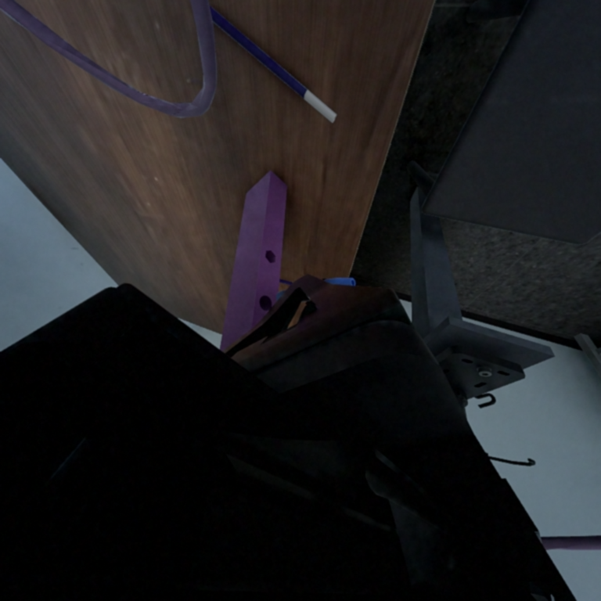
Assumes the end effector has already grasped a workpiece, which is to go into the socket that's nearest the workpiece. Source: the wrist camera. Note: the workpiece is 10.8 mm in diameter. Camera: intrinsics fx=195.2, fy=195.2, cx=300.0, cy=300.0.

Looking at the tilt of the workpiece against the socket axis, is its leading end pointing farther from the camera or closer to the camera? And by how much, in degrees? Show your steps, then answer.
Leading end at (281, 297)
50 mm back along its center line: (345, 284)
If it were straight, that would be at (349, 276)
The difference has a component of 4.9 px closer to the camera
At about 0.89 px/mm, that's 4.9 / 0.89 = 5.5 mm
Its rear end leans asin(5.5 / 50) = 6° that way, so its leading end points farther from the camera
Answer: farther, 6°
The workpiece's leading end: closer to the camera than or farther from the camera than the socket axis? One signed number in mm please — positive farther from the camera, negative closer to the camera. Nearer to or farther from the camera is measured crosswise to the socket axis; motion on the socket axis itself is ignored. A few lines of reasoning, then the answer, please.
Leading end at (281, 297), socket at (265, 303)
Gap along the axis ≈ 20.0 mm
Pushed straight in, it lands at (262, 303)
Its miss has a component of 3.5 px closer to the camera
Scale that way ≈ 1.06 px/mm
Offset = 3.5 / 1.06 = 3.3 mm
Answer: -3.3
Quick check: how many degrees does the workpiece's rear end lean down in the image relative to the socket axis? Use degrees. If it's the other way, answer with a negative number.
3
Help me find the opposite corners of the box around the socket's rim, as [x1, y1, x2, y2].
[259, 295, 271, 311]
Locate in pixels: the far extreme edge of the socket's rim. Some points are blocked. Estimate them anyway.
(271, 301)
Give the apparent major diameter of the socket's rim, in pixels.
16 px
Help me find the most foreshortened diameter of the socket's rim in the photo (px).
12 px
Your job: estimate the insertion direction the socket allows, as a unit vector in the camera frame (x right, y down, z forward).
[-0.75, 0.20, 0.64]
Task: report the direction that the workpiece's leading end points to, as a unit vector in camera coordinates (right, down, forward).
[-0.69, 0.12, 0.71]
